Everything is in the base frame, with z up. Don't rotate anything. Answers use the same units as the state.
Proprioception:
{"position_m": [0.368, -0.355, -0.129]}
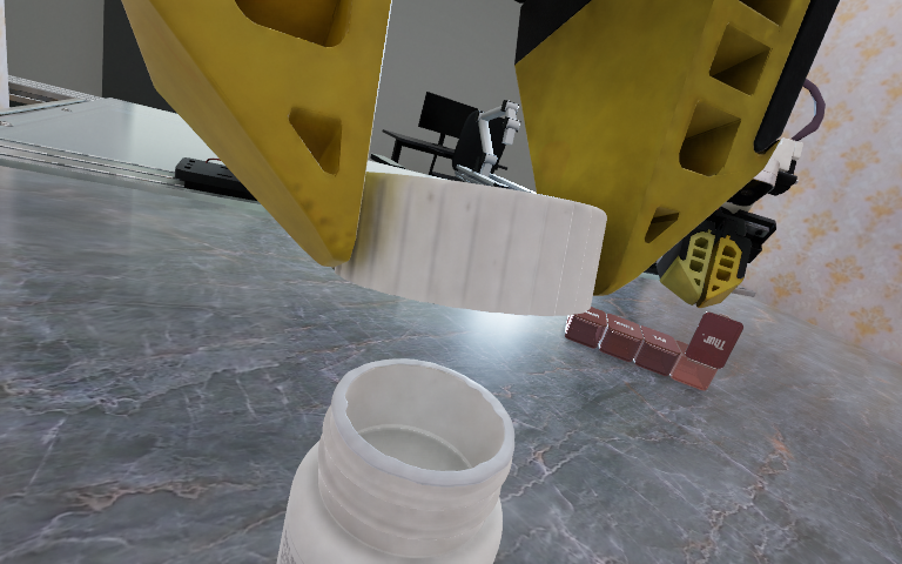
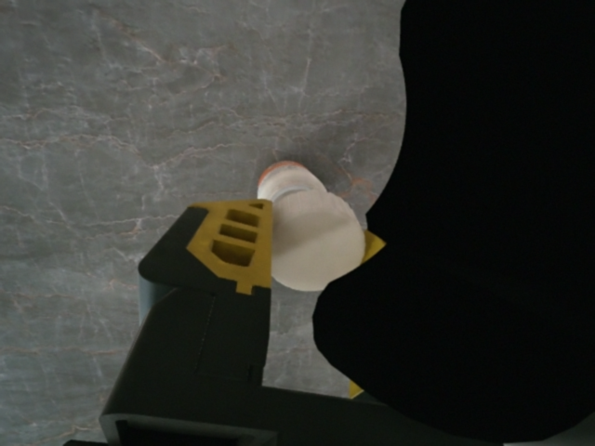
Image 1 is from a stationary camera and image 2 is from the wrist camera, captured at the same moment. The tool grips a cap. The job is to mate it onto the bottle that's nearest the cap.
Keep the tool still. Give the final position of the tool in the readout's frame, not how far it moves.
[0.368, -0.355, -0.129]
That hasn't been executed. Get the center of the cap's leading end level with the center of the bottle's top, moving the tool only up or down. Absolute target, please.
[0.368, -0.355, -0.156]
